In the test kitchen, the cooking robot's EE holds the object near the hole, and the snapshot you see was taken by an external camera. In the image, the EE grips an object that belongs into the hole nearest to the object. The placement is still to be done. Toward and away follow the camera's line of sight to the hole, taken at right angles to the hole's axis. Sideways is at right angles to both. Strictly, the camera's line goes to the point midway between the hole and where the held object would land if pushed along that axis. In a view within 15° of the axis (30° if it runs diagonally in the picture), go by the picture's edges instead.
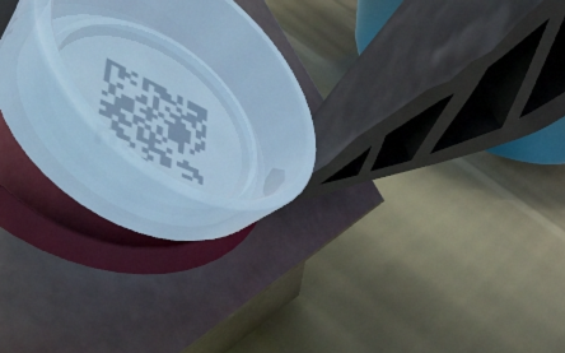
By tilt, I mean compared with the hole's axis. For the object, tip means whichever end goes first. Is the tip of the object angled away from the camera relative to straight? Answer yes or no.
no

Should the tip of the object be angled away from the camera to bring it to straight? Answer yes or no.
yes

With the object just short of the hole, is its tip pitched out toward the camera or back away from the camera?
Out toward the camera

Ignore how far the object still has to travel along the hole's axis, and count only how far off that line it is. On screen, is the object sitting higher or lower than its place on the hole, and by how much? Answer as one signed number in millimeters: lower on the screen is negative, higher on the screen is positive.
-2.1 mm

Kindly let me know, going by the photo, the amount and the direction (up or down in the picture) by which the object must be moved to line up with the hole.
Up, 2.1 mm

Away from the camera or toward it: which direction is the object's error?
Toward the camera.
